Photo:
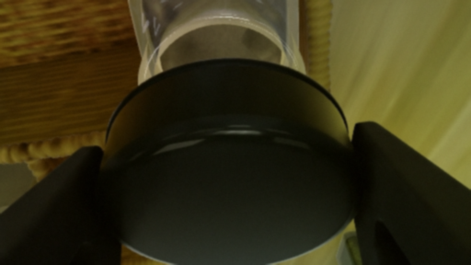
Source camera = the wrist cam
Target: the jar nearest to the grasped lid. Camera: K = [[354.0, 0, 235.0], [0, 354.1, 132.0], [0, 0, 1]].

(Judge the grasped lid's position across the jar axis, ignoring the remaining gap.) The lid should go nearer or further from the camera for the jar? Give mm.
Nearer, 2 mm.

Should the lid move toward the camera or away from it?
toward

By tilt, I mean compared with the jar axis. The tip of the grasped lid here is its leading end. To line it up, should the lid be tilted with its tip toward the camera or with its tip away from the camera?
Tilt it 8° with its tip away from the camera.

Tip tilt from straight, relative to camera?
8° toward the camera.

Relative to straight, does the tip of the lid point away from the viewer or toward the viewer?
toward
